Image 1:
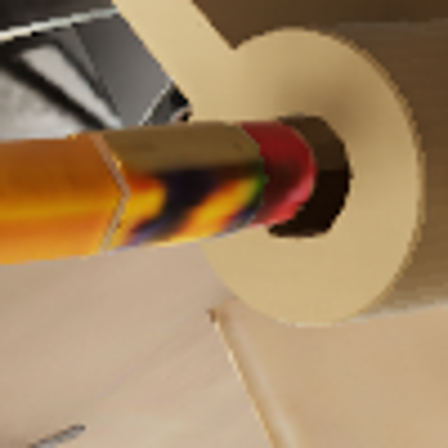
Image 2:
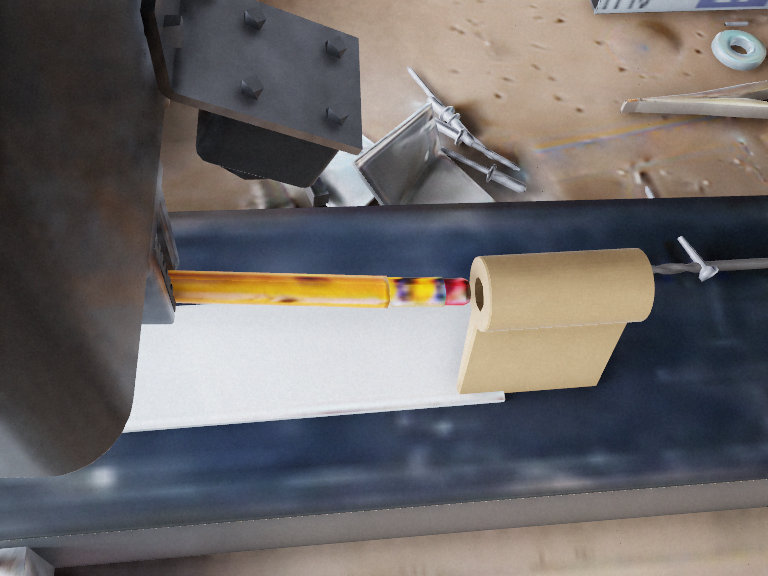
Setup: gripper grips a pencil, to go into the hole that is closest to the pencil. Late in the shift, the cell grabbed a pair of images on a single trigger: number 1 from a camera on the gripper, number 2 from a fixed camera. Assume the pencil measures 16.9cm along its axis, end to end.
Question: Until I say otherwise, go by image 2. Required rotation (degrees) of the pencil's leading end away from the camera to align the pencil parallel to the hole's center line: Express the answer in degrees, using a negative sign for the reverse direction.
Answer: 0
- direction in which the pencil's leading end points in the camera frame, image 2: [0.99, 0.02, 0.14]
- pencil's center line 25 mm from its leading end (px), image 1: (59, 193)
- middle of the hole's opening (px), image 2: (479, 294)
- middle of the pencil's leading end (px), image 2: (468, 292)
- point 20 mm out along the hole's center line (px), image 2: (407, 298)

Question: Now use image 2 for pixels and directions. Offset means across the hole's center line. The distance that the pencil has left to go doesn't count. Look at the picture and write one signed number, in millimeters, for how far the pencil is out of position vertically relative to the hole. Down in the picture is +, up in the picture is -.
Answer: -0.8 mm

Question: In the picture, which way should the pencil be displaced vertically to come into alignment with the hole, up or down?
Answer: Down
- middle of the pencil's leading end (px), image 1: (279, 172)
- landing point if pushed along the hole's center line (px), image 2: (478, 291)
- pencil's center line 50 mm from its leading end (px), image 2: (285, 289)
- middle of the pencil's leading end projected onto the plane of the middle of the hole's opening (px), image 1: (304, 169)
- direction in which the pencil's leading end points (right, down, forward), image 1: [0.65, 0.03, 0.76]
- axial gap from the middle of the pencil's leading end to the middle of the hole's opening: 2.8 mm
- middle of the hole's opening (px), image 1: (296, 177)
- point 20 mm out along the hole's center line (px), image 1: (110, 197)

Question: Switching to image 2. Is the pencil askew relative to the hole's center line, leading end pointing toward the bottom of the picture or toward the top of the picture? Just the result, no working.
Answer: down

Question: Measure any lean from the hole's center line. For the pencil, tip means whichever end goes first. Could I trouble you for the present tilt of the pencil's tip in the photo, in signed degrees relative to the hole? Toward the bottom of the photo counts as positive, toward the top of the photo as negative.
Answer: +4°

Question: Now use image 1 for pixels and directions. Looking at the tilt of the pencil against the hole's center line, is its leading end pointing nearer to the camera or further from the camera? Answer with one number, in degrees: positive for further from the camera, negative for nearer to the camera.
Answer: 4

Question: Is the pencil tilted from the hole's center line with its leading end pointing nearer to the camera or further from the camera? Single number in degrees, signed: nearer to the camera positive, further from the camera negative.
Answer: -4
